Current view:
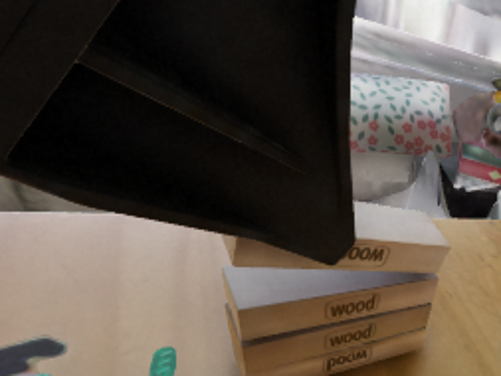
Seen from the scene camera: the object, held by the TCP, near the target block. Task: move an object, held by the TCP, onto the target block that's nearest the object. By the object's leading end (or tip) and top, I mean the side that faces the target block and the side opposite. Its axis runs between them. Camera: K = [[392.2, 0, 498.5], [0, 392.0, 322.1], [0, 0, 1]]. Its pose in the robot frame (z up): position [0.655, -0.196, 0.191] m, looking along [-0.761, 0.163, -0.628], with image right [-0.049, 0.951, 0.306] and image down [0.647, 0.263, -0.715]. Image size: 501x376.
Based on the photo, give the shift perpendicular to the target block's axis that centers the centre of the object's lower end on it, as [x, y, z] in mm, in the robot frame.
[0.2, 0.5, 0.0]
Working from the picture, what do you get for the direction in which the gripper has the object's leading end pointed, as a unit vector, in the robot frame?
[0.07, -0.20, -0.98]
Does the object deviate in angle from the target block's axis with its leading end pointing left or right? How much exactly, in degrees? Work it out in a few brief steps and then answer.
Leading end at (342, 249)
10 mm back along its center line: (350, 228)
If it were straight, that would be at (344, 226)
The difference has a component of 6.2 px right
At about 3.0 px/mm, that's 6.2 / 3.0 = 2.1 mm
Its top leans asin(2.1 / 10) = 12° that way, so its leading end points left
Answer: left, 12°
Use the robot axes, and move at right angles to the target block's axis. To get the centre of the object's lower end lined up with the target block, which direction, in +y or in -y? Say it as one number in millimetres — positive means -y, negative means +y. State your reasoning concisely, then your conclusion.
Move right ≈ 0.4 mm, along [-0.29, 0.96, 0.00]
Move away from the camera ≈ -0.3 mm, along [-0.96, -0.29, 0.00]
y: 0.4 × 0.96 + -0.3 × -0.29 = 0.5 mm
Answer: -0.5
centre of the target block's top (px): (342, 272)
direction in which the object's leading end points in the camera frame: [-0.49, 0.69, 0.53]
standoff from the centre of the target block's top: 10.2 mm
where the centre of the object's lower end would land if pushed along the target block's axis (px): (341, 271)
